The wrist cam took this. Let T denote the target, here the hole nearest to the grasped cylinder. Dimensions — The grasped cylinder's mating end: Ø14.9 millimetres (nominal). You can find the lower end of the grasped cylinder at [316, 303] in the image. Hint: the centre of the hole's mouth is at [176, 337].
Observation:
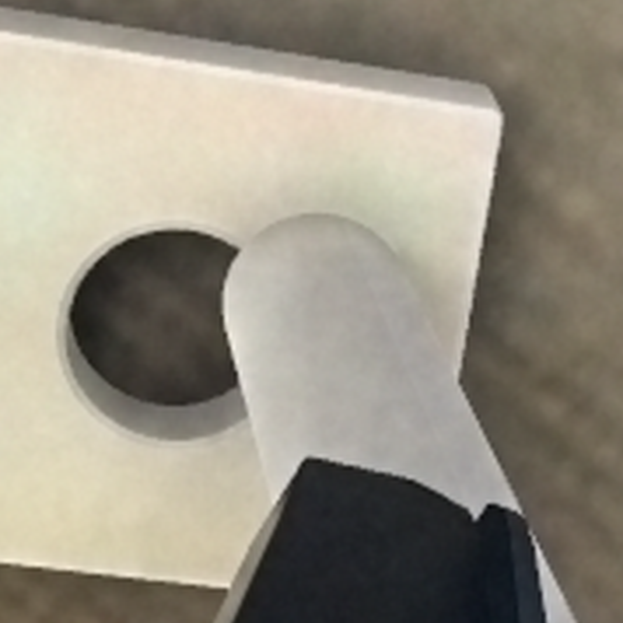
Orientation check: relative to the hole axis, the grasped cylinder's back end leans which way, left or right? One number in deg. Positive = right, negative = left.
1
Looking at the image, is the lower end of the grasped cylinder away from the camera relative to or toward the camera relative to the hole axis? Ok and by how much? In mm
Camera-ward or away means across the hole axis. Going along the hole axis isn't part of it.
1.3 mm toward
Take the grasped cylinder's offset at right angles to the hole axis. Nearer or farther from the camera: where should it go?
farther
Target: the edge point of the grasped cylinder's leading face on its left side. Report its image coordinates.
[223, 318]
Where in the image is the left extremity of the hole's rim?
[67, 353]
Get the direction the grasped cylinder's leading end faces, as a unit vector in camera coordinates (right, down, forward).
[-0.18, -0.39, 0.90]
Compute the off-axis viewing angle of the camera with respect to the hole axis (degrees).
17
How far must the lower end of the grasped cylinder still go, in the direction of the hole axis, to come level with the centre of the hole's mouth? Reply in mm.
1.0 mm
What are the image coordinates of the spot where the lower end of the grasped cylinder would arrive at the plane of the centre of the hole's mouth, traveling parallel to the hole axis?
[315, 300]
